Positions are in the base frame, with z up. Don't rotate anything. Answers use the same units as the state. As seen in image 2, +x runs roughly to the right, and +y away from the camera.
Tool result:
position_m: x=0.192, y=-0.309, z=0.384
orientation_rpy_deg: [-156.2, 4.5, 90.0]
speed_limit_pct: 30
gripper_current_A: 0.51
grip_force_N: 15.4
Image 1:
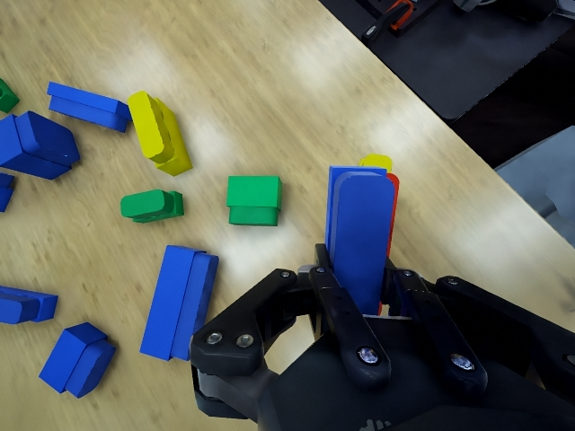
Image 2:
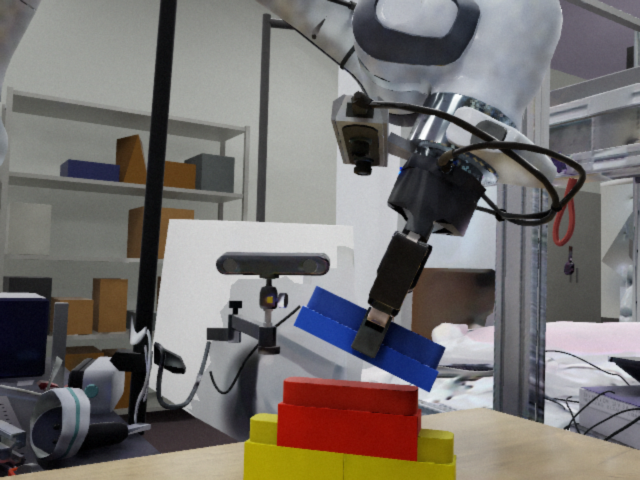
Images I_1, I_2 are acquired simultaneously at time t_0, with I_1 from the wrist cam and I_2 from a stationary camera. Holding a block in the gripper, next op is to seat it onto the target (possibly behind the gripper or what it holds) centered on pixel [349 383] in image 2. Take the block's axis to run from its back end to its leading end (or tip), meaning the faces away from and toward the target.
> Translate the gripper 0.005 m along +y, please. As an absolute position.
x=0.192, y=-0.304, z=0.384
